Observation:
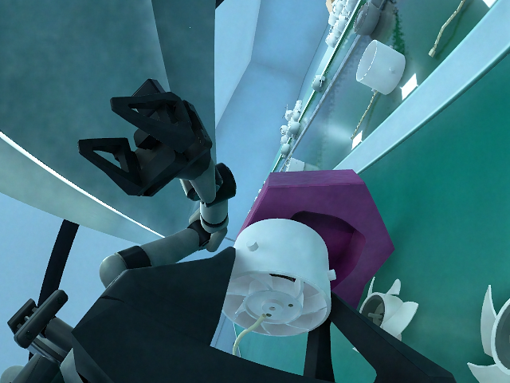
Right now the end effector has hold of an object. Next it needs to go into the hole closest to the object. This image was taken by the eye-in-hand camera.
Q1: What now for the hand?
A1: Tilt the object's rear end 5 deg to the right and 7 deg nearer to the camera, pivoting on its leading end. Move the object 19.2 mm to the right and 5.9 mm further from the camera. Then slide it straight in.
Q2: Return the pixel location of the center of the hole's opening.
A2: [315, 256]
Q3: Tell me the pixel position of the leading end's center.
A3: [280, 257]
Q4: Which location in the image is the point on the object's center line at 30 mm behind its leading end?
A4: [273, 303]
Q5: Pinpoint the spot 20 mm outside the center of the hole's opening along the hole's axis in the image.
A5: [319, 279]
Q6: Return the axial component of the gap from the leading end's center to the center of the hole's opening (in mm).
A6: 6.4 mm
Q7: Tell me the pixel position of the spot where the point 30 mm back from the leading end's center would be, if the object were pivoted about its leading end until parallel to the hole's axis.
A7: [279, 297]
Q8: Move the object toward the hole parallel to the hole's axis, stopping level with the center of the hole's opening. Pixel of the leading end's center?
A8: [280, 250]
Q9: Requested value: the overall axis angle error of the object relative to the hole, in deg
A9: 9 deg
